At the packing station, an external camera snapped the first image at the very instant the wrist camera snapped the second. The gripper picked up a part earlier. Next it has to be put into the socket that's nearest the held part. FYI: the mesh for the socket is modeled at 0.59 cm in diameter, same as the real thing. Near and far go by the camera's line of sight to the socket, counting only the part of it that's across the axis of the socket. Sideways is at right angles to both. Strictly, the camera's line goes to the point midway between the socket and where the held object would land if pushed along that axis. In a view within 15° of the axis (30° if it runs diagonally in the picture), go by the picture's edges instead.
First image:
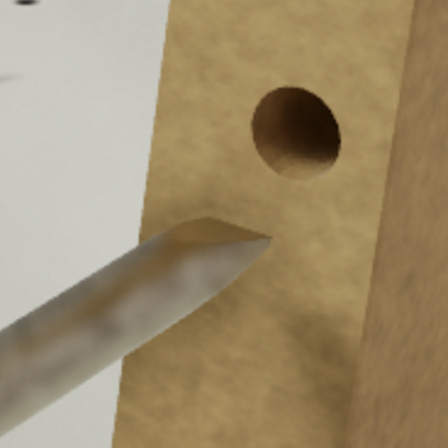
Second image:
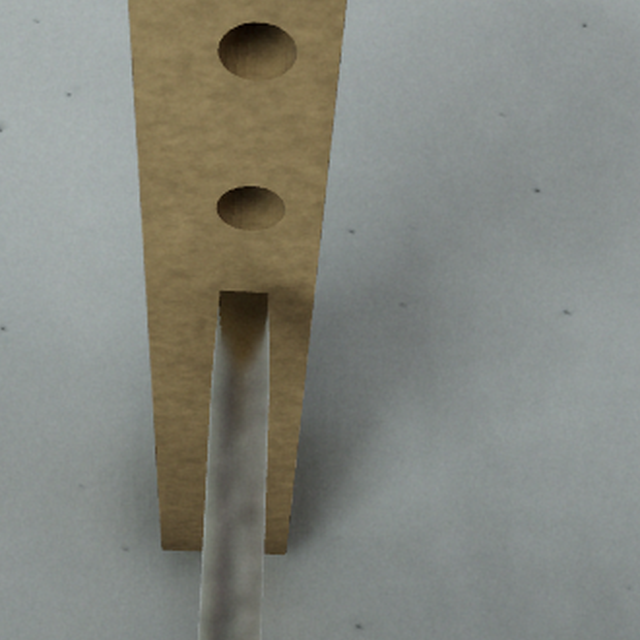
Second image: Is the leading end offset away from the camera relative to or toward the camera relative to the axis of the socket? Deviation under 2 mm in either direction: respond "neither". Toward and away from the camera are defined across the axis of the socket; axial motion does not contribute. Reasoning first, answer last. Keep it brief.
The second image: leading end at (244, 293), socket at (250, 208)
The first image: leading end at (239, 231), socket at (295, 134)
Let g be the gap along the axis, d the offset away from the second image's camera, and s the offset to the right in the second image
s ≈ -0.3 mm
In the second image it looks 7.1 mm out along the axis: 0.78 g + 0.63 d = 7.1
In the first image it looks 3.1 mm across the axis (down is positive): 0.7 d + 0.71 s = 3.1
Solving: g = 5.3 mm, d = 4.7 mm
Answer: away
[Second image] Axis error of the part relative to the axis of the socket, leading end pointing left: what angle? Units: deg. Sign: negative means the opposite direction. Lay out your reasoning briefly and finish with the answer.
Leading end at (244, 293)
30 mm back along its center line: (230, 612)
If it were straight, that would be at (231, 614)
The difference has a component of 0.4 px left
At about 13.06 px/mm, that's 0.4 / 13.06 = 0.0 mm
Its back end leans asin(0.0 / 30) = 0° that way
Answer: 0
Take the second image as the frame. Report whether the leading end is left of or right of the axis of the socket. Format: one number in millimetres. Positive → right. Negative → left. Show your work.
Leading end at (244, 293), socket at (250, 208)
Gap along the axis ≈ 5.4 mm
Pushed straight in, it lands at (246, 242)
Its miss has a component of 3.4 px left
Scale that way ≈ 11.61 px/mm
Offset = 3.4 / 11.61 = 0.3 mm
Answer: -0.3
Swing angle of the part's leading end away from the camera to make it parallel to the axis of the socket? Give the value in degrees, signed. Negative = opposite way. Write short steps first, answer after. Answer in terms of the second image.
If it were straight, the part would be seen about 54° from end-on
It's seen about 54° from end-on
Its back end leans 54 - 54 = 0°
Answer: 0
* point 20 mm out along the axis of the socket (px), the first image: (133, 235)
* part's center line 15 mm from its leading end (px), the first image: (115, 310)
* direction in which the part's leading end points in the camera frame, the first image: [0.38, -0.32, 0.87]
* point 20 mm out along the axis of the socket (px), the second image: (243, 410)
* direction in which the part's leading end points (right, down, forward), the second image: [0.03, -0.89, 0.46]
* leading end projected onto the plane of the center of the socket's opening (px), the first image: (281, 204)
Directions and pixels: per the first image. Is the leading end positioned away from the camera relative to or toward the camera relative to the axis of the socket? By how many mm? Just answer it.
3.5 mm away
